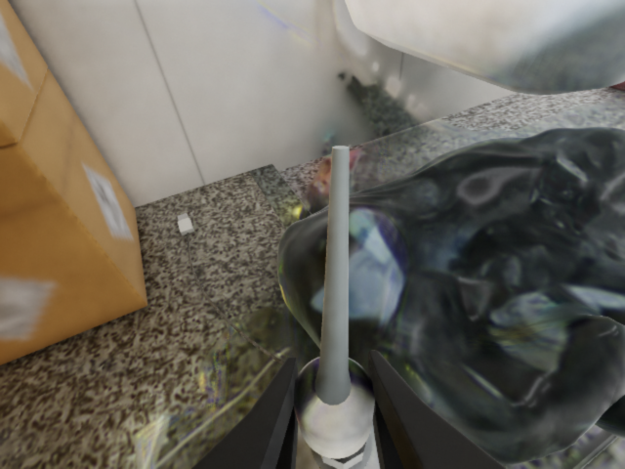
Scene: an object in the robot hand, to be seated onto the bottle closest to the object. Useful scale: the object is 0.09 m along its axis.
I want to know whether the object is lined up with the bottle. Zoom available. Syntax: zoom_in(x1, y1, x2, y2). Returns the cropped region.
zoom_in(210, 219, 460, 469)
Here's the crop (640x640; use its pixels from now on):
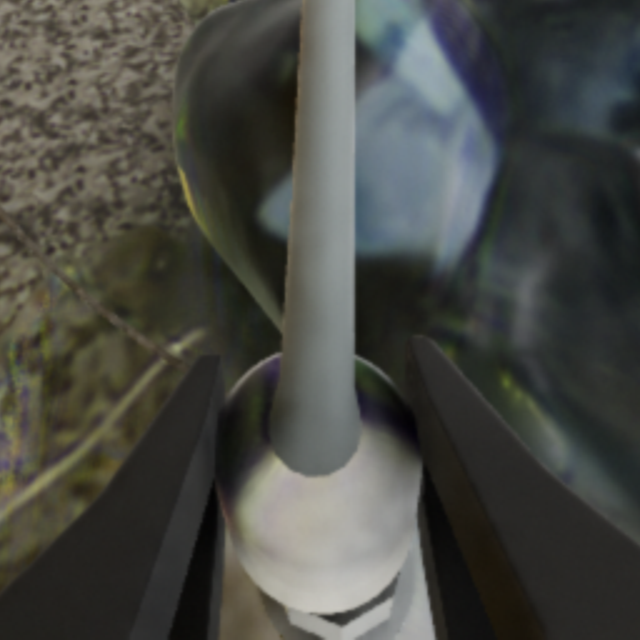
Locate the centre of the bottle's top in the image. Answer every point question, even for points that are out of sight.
(334, 538)
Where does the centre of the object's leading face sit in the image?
(319, 501)
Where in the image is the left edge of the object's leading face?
(226, 503)
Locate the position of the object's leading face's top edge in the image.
(315, 407)
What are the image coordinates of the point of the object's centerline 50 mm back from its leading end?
(307, 304)
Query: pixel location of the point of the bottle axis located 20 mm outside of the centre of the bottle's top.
(333, 494)
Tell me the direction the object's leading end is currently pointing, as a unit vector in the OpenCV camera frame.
[0.07, 0.74, 0.66]
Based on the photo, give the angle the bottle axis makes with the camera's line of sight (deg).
13 degrees
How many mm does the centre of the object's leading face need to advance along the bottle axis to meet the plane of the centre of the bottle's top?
Hard to tell when looking along the axis: roughly 3 to 17 mm. A side view would help.
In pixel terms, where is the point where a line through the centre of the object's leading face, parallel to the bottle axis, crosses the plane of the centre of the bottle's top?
(320, 518)
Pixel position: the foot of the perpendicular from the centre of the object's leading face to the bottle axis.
(334, 522)
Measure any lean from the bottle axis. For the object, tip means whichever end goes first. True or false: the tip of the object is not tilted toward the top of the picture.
True
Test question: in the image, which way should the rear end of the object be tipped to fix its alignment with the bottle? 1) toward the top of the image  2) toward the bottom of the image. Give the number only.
2
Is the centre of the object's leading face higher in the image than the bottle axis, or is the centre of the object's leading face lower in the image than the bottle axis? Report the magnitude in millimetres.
higher, 3 mm
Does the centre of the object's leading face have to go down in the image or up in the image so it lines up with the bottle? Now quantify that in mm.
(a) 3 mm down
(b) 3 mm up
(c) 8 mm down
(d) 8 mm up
a
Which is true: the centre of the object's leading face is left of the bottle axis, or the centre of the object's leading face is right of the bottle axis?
left
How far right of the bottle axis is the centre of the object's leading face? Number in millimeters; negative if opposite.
-2
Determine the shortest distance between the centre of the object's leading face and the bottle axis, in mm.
3 mm
